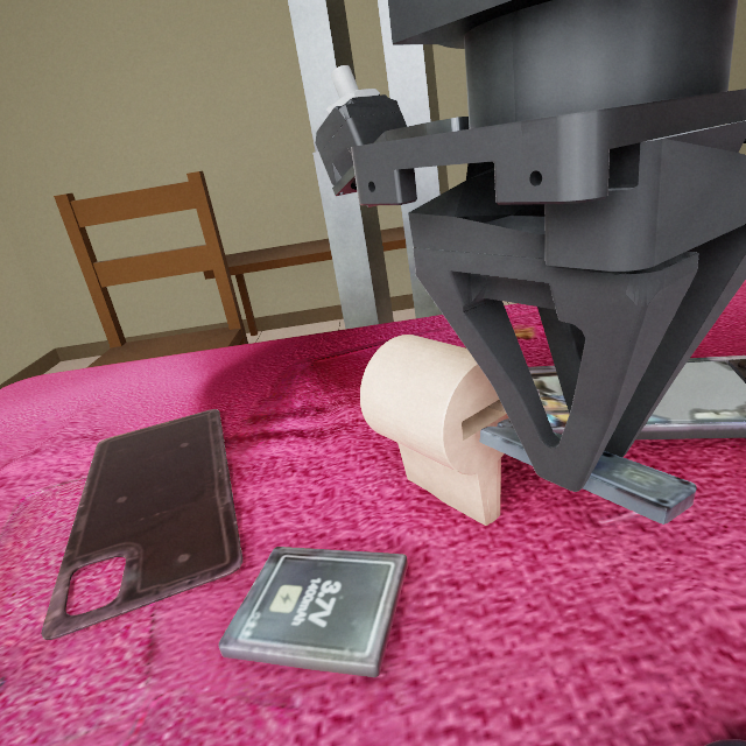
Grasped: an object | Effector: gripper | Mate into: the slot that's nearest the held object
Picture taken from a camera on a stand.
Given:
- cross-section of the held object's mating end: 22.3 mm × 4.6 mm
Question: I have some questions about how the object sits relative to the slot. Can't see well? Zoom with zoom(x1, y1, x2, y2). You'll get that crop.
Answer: zoom(406, 260, 746, 600)
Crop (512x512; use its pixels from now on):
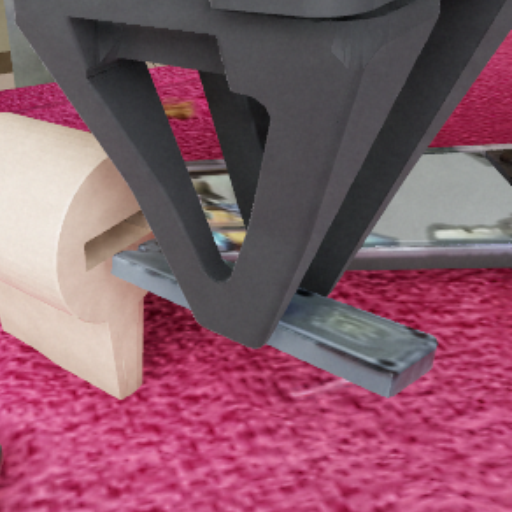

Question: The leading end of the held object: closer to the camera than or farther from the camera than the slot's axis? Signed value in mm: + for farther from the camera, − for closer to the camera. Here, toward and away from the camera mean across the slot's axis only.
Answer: 1.5

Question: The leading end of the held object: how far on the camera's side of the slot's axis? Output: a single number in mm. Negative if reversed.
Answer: -1.5

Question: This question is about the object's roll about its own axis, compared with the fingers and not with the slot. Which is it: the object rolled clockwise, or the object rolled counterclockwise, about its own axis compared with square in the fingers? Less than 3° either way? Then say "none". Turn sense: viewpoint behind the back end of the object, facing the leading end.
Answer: Clockwise

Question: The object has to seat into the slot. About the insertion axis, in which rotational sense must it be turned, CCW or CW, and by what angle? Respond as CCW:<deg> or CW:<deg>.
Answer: CCW:12.6

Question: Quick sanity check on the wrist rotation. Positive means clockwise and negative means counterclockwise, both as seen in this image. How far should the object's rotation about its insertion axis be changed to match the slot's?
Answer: -12.6°

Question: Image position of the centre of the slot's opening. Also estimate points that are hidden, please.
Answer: (120, 236)

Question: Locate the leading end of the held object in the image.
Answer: (133, 252)

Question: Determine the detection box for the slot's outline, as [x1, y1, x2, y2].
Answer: [84, 206, 153, 271]

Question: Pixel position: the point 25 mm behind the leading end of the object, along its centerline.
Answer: (223, 288)

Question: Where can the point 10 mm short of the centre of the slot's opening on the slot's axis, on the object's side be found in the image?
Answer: (153, 248)

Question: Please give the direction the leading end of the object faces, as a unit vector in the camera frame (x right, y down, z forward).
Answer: [-0.62, -0.24, 0.75]

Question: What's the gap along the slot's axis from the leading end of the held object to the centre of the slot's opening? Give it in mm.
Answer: 4.1 mm

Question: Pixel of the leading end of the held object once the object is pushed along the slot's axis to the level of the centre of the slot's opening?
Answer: (120, 247)
